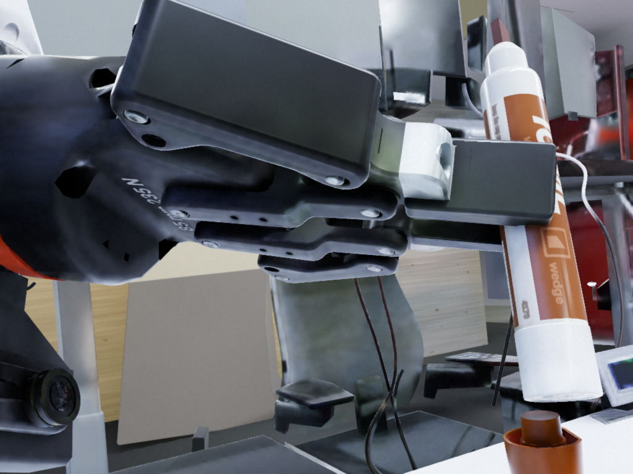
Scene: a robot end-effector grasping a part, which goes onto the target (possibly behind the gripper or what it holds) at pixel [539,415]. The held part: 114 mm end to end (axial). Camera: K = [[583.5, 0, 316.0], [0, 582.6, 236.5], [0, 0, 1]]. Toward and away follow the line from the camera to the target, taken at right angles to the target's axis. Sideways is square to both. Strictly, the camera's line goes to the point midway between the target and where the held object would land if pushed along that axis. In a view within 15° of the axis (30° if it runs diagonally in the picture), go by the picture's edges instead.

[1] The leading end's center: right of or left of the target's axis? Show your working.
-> Leading end at (562, 398), target at (539, 415)
Gap along the axis ≈ 5.1 mm
Pushed straight on, it lands at (565, 419)
Its miss has a component of 25.3 px right
Scale that way ≈ 4.38 px/mm
Offset = 25.3 / 4.38 = 5.8 mm
Answer: right
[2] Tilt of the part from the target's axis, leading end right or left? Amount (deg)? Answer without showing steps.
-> 2° right
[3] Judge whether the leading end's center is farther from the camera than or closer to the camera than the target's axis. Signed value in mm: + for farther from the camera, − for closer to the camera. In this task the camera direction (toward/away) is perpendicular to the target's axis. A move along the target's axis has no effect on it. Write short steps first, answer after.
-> Leading end at (562, 398), target at (539, 415)
Gap along the axis ≈ 5.1 mm
Pushed straight on, it lands at (565, 419)
Its miss has a component of 4.5 px closer to the camera
Scale that way ≈ 1.12 px/mm
Offset = 4.5 / 1.12 = 4.0 mm
Answer: -4.0
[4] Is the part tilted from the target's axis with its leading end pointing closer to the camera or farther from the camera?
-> closer
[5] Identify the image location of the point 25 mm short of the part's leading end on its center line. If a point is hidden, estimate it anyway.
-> (545, 297)
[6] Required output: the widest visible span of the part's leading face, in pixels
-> 80
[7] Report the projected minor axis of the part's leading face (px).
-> 8
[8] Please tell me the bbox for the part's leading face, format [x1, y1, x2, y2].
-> [523, 393, 603, 402]
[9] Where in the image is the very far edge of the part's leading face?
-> (563, 401)
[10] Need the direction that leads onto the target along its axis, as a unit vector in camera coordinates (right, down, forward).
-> [0.10, 0.99, -0.06]
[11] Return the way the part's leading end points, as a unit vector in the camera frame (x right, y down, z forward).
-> [0.02, 0.93, -0.37]
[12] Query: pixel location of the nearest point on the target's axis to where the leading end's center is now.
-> (537, 394)
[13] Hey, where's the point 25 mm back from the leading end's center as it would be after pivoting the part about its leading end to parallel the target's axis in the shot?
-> (550, 294)
